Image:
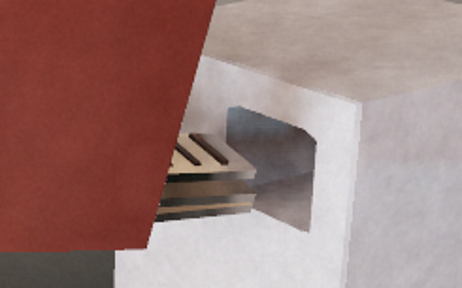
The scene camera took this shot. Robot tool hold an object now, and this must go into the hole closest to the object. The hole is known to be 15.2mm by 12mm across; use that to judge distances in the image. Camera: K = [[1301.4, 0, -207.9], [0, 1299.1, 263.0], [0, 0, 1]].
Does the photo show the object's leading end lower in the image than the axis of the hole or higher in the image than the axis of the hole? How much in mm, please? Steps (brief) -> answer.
Leading end at (235, 172), hole at (267, 166)
Gap along the axis ≈ 4.5 mm
Pushed straight in, it lands at (267, 165)
Its miss has a component of 1.4 px up in the image
Scale that way ≈ 8.54 px/mm
Offset = 1.4 / 8.54 = 0.2 mm
Answer: higher, 0.2 mm

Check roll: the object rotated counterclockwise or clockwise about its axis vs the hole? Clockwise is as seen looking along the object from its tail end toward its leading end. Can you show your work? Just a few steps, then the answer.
Across its leading end, its midline runs from (228, 195) to (241, 149)
Matched to the hole, that would run from (231, 197) to (239, 147)
So it's rolled about 10° clockwise
Answer: clockwise

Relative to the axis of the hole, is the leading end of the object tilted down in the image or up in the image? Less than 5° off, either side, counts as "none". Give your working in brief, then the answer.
Leading end at (235, 172)
10 mm back along its center line: (159, 177)
If it were straight, that would be at (162, 190)
The difference has a component of 13.0 px up in the image
At about 8.78 px/mm, that's 13.0 / 8.78 = 1.5 mm
Its tail end leans asin(1.5 / 10) = 9° that way, so its leading end points down in the image
Answer: down

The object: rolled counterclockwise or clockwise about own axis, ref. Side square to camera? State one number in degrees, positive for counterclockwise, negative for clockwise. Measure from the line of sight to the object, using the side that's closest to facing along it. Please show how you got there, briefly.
Across its leading end, its midline runs from (228, 195) to (241, 149)
Square to the camera, that would run from (236, 198) to (234, 146)
So it's rolled about 29° clockwise
Answer: -29

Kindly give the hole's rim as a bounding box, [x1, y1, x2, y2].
[222, 101, 317, 234]

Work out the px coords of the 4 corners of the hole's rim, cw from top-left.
(227, 101), (317, 134), (309, 234), (222, 194)

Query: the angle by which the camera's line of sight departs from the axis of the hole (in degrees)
52°

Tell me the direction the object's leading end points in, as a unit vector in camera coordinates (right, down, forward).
[0.96, -0.07, 0.27]

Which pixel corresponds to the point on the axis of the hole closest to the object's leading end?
(235, 174)
